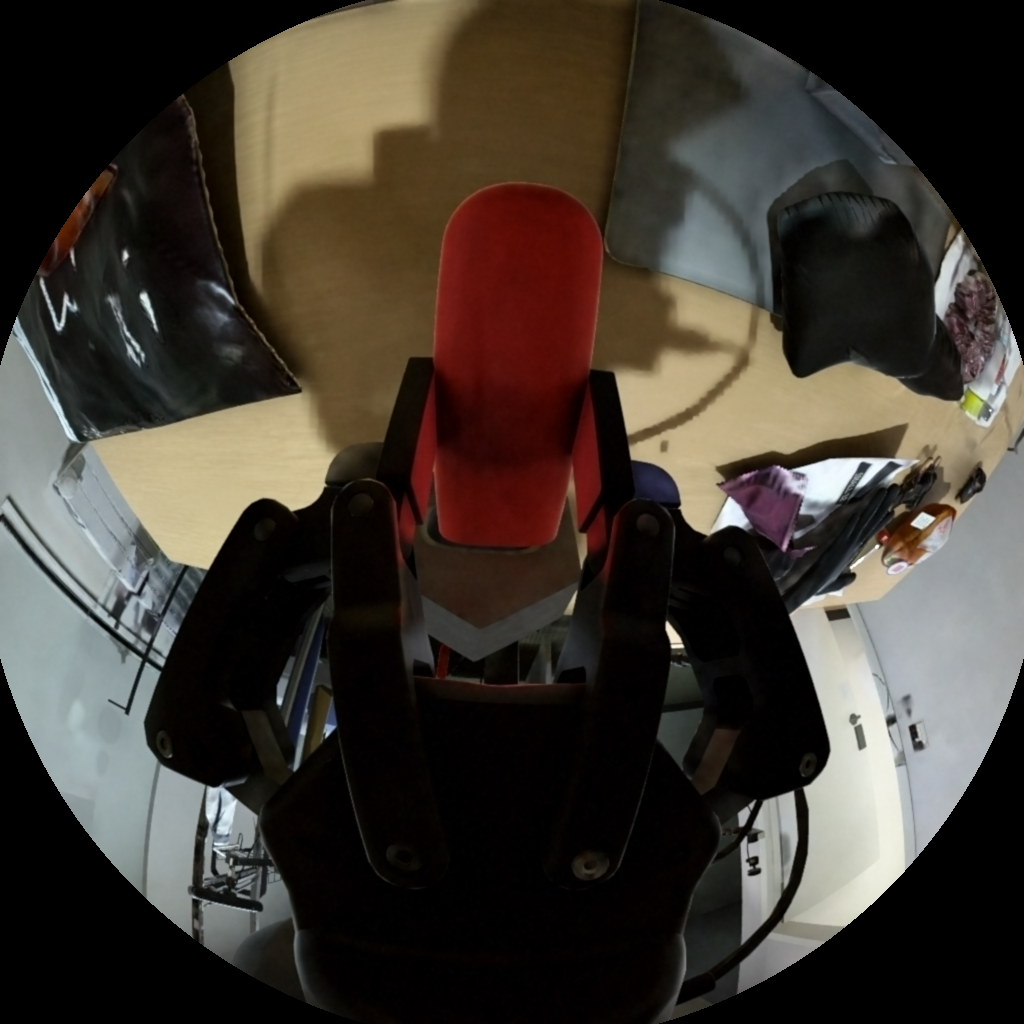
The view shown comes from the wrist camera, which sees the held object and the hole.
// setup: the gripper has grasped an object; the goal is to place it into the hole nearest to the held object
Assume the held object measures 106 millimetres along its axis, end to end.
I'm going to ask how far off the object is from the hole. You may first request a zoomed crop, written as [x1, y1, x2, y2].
[140, 130, 770, 760]
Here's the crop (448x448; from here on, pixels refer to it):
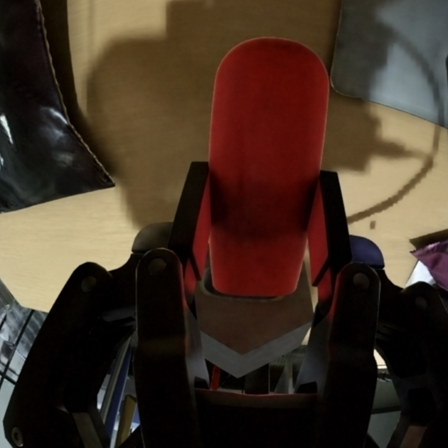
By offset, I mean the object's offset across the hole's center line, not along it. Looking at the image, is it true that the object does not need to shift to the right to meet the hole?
Yes
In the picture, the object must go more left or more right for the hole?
More left
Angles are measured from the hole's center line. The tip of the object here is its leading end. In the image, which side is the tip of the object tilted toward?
Right
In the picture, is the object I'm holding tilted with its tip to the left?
No
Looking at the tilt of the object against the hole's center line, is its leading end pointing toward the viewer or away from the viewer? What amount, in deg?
1 degree away
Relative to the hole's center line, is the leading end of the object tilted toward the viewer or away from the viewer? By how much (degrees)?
1 degree away
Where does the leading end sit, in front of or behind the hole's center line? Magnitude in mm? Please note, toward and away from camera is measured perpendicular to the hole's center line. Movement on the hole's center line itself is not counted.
16.4 mm in front
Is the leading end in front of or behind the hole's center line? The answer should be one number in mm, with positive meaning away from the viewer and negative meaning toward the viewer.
-16.4
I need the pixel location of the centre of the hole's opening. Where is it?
(243, 281)
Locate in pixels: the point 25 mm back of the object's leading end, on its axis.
(257, 243)
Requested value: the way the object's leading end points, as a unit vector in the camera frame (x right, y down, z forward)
[-0.08, 0.68, 0.73]
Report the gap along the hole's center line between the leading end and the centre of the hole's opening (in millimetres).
20.7
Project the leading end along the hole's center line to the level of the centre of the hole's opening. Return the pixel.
(250, 305)
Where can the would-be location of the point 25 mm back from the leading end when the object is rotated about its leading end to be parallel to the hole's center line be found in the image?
(261, 243)
